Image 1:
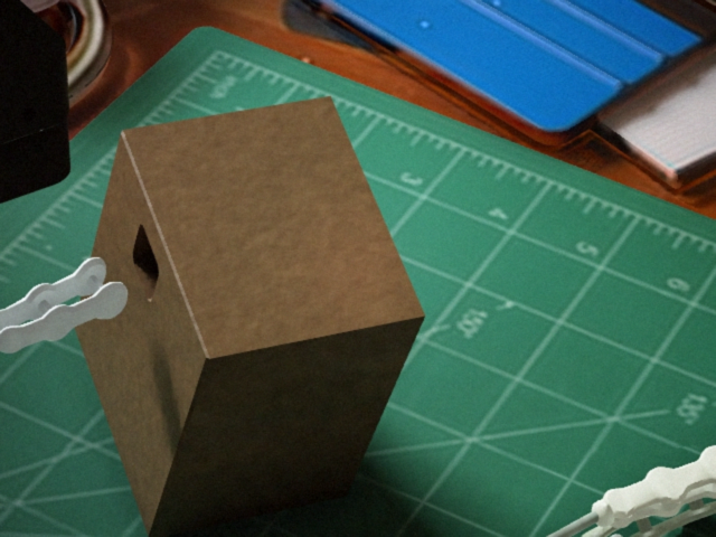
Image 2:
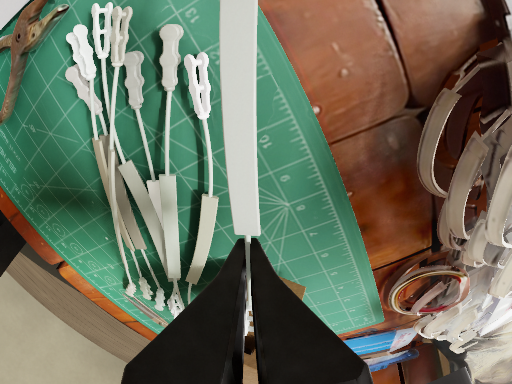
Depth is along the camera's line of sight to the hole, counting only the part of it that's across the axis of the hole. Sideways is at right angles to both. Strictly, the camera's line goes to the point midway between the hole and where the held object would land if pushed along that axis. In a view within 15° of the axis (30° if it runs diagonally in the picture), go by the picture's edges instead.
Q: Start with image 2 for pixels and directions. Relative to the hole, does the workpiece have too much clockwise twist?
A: No.

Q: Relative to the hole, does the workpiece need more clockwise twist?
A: Yes.

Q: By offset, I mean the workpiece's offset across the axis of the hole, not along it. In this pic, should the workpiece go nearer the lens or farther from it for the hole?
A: Nearer

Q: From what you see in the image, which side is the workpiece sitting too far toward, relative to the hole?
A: The right

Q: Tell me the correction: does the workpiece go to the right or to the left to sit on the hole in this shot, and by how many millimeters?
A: To the left, 0.6 millimeters

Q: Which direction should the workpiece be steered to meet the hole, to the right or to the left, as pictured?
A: It should be steered to the left.

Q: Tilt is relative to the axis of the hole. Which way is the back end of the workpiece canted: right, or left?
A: It's canted left.

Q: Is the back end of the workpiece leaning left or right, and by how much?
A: Left, 14.1°

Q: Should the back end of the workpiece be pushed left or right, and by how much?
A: Right, 14.1°
